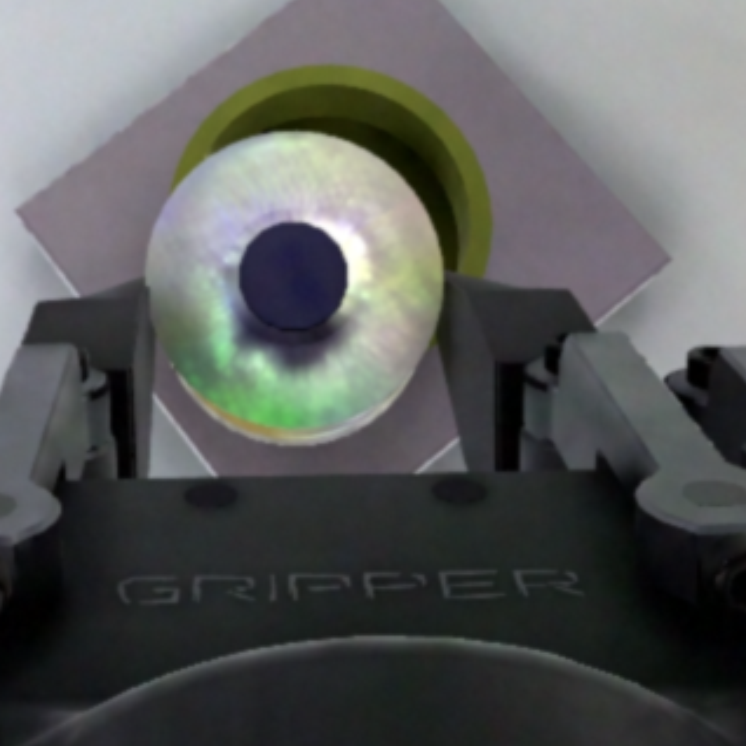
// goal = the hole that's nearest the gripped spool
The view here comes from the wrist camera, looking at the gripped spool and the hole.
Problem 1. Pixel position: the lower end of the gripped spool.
(293, 310)
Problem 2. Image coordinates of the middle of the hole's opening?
(328, 218)
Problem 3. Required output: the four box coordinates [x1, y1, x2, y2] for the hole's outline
[188, 84, 470, 359]
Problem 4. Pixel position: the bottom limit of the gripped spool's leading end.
(296, 446)
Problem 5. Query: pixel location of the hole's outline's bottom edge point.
(333, 359)
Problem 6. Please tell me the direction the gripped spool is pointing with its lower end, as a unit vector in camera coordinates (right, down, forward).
[0.07, 0.31, 0.95]
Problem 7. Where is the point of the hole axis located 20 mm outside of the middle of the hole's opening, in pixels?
(332, 185)
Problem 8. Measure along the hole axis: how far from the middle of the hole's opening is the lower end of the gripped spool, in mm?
Can't tell exactly from nearly end-on: probably 2 to 29 mm. A side view would settle it.
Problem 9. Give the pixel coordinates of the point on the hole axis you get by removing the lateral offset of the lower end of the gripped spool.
(330, 204)
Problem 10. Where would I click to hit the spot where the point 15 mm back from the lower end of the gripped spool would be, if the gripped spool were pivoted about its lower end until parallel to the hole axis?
(294, 290)
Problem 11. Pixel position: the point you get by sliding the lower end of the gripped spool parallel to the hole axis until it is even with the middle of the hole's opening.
(292, 320)
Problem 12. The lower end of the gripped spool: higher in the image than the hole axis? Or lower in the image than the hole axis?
lower
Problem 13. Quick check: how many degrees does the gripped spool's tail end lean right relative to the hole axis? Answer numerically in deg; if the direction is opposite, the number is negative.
-0.5
